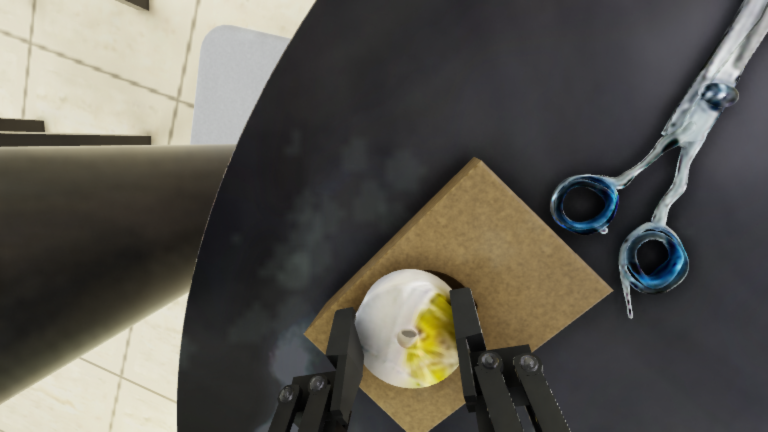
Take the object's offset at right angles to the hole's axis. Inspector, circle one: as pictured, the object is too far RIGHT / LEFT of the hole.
Left

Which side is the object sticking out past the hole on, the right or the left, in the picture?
left

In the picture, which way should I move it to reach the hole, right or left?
right
